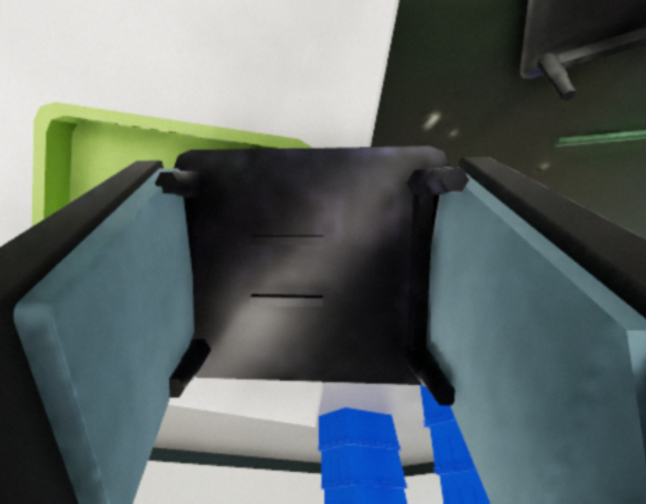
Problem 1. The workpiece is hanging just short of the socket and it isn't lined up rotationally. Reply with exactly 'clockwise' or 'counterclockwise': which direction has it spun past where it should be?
counterclockwise
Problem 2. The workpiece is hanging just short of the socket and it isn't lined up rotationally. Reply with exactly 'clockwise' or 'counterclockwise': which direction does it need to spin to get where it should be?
clockwise
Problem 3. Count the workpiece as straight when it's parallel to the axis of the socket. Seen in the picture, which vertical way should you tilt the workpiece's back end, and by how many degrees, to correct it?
Down, 5°
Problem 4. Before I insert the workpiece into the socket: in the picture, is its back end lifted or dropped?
Lifted
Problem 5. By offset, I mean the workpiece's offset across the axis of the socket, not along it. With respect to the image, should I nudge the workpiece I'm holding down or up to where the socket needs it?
up
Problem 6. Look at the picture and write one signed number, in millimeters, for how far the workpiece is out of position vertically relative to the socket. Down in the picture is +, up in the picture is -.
+1.2 mm
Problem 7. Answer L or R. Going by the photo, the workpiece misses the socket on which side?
R
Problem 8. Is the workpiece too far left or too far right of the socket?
right
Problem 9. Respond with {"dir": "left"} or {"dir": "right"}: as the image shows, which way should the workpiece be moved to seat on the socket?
{"dir": "left"}
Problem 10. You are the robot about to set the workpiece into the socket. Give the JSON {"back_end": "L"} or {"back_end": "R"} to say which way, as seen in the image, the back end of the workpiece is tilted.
{"back_end": "L"}
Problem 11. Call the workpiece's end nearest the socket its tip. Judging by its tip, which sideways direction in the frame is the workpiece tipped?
Right
